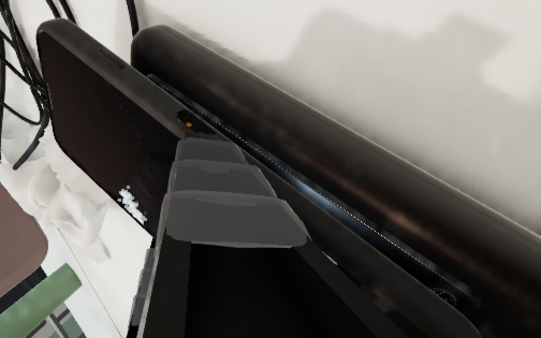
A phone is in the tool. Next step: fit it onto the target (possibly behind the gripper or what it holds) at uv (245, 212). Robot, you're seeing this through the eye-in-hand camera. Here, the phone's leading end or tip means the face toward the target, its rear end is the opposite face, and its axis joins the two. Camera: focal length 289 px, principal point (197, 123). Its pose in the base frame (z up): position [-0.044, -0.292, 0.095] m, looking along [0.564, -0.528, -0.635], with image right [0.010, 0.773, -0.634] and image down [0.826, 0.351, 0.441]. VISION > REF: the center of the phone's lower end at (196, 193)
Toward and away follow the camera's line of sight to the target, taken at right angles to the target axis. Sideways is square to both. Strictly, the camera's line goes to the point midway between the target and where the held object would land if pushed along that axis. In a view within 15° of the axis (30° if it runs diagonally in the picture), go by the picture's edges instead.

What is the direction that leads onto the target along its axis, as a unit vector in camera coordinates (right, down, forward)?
[0.63, -0.44, 0.63]

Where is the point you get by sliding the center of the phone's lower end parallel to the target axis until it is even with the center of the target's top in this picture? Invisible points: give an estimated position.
(206, 183)

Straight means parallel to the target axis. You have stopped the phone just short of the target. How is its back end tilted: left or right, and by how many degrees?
Right, 3°

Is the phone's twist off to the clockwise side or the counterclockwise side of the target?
clockwise

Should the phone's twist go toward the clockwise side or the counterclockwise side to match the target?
counterclockwise

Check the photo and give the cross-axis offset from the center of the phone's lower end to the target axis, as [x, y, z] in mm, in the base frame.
[3.4, 19.3, 0.0]

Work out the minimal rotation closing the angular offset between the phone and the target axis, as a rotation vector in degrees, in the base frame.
[3, -2, 0]

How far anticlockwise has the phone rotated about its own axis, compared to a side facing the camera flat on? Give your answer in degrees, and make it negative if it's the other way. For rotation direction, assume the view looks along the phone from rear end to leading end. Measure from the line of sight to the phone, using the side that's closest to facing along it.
9

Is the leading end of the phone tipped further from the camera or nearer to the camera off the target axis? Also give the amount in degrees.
0 degrees

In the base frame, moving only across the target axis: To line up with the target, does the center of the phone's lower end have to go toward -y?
No

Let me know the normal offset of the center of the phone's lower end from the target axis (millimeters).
20 mm
